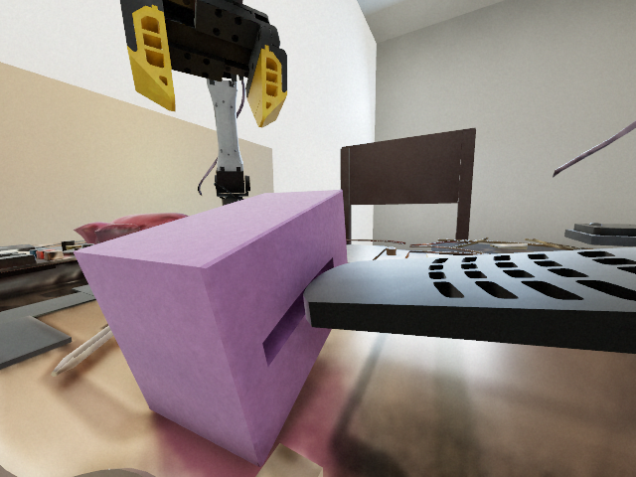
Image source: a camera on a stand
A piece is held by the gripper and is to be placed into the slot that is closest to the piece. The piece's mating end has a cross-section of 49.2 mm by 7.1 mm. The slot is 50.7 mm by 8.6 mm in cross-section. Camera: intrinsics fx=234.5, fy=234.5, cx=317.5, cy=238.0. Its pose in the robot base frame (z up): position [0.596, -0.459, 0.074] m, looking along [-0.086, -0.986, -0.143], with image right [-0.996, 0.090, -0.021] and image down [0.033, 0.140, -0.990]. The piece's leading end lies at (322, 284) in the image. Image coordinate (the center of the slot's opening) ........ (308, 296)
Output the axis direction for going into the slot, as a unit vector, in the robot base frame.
[0.87, -0.48, 0.00]

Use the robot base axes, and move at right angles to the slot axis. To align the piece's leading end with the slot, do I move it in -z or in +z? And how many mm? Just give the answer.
-z, 3 mm

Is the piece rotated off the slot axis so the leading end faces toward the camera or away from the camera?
away

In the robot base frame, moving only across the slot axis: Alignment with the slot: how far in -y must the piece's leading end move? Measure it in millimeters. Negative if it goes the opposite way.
-4

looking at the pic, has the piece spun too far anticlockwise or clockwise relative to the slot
clockwise

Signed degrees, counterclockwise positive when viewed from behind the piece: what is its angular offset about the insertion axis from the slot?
-13
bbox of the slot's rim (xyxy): [262, 258, 334, 360]
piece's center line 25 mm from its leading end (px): (397, 283)
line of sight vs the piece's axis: 65°
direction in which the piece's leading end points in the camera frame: [-0.90, 0.09, 0.43]
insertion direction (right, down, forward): [-0.91, -0.04, 0.40]
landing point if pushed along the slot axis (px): (314, 282)
